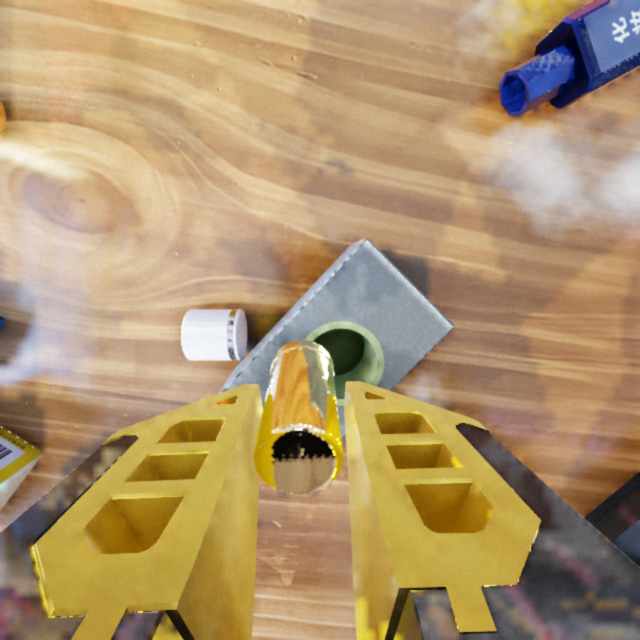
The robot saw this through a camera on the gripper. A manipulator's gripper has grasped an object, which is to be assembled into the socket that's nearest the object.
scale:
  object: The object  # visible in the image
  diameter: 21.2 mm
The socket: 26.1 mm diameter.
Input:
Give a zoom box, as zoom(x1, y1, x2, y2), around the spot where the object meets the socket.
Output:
zoom(180, 250, 440, 510)
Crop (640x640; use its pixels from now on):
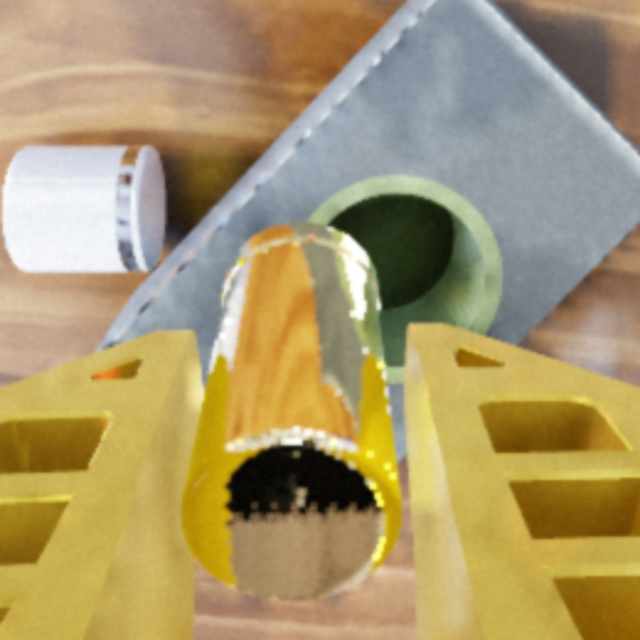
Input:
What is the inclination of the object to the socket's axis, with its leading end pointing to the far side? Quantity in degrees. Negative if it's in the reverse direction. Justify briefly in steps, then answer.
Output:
If it were straight, the object would be seen about 18° from end-on
It's seen about 31° from end-on
Its back end leans 31 - 18 = 13° to the far side, so its leading end points to the near side
So: -13
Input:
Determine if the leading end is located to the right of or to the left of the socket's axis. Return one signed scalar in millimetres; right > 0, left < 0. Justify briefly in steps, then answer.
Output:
Leading end at (301,290), socket at (395,281)
Gap along the axis ≈ 4.3 mm
Pushed straight in, it lands at (301,281)
Its miss has a component of 92.1 px left
Scale that way ≈ 6.94 px/mm
Offset = 92.1 / 6.94 = 13.3 mm
So: -13.3
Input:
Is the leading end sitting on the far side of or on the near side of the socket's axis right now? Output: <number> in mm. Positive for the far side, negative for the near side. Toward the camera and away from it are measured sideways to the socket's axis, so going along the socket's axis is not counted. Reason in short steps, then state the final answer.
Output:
Leading end at (301,290), socket at (395,281)
Gap along the axis ≈ 4.3 mm
Pushed straight in, it lands at (301,281)
Its miss has a component of 16.5 px to the near side
Scale that way ≈ 6.67 px/mm
Offset = 16.5 / 6.67 = 2.5 mm
So: -2.5
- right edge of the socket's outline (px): (484,266)
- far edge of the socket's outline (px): (408,366)
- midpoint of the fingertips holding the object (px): (303,352)
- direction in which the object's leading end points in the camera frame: [-0.03, -0.39, 0.92]
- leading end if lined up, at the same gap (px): (398,291)
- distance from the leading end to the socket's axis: 13.5 mm
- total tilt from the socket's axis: 13 degrees
